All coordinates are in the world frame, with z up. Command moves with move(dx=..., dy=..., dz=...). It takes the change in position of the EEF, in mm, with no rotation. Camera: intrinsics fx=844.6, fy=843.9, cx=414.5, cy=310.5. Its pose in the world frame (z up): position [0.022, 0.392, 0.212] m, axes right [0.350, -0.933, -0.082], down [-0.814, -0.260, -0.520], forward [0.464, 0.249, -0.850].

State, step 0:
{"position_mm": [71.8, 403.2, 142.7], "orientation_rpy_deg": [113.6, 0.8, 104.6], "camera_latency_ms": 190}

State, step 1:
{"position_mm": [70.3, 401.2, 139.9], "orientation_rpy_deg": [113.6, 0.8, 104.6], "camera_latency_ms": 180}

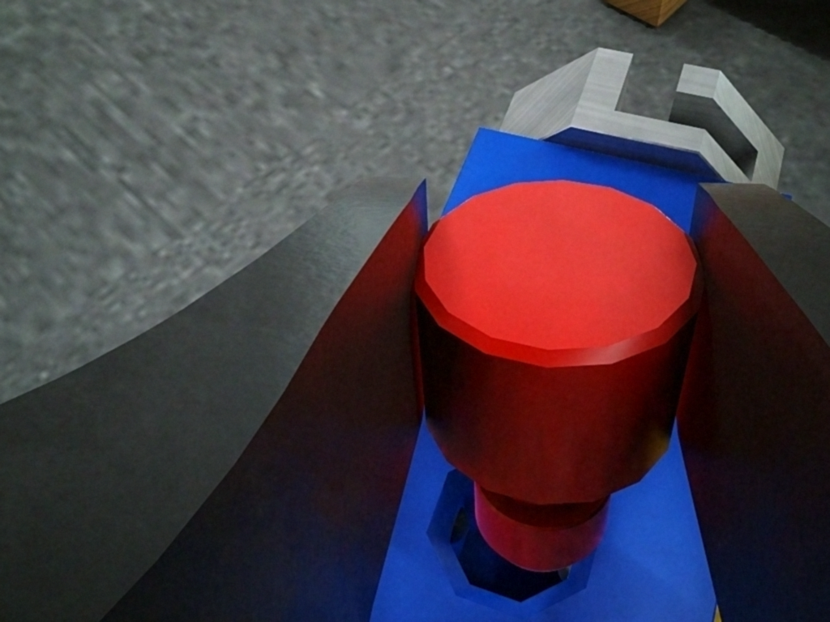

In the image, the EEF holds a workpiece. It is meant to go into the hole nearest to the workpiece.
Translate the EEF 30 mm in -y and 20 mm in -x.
move(dx=-20.0, dy=-30.0, dz=0.0)
